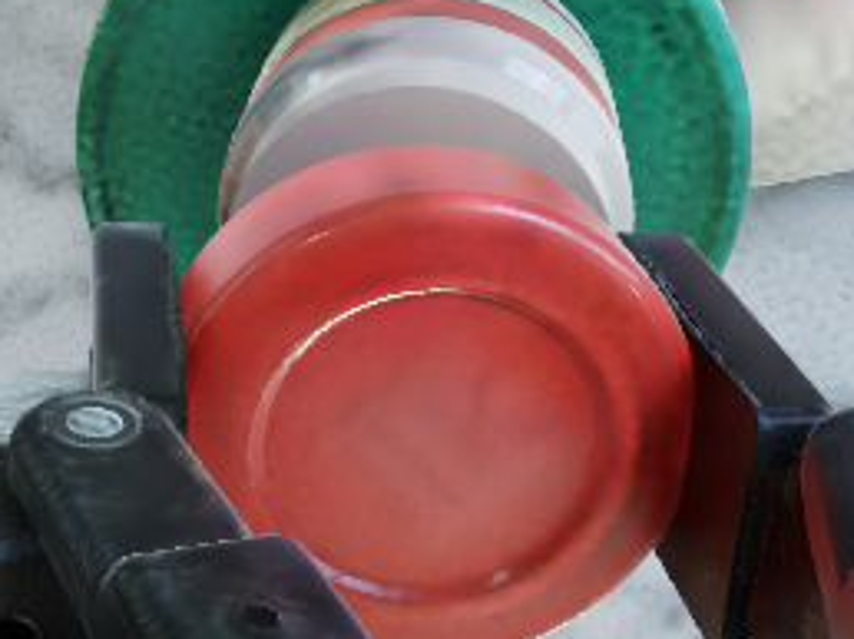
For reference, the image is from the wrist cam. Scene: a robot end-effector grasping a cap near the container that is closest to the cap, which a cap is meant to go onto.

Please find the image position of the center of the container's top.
(414, 271)
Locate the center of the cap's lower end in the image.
(403, 373)
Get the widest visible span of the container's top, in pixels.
398
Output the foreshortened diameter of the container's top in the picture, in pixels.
357
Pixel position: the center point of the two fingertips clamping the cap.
(373, 312)
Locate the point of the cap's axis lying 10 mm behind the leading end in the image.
(423, 428)
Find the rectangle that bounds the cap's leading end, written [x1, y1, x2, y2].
[158, 144, 653, 581]
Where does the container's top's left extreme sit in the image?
(220, 250)
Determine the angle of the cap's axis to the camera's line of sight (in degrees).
29
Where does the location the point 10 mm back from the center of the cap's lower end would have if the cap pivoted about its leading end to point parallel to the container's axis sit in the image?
(398, 423)
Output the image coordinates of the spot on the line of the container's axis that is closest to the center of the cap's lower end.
(404, 377)
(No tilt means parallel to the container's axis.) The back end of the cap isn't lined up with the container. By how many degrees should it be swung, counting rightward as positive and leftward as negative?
-12°
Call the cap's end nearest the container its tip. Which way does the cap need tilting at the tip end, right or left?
Right
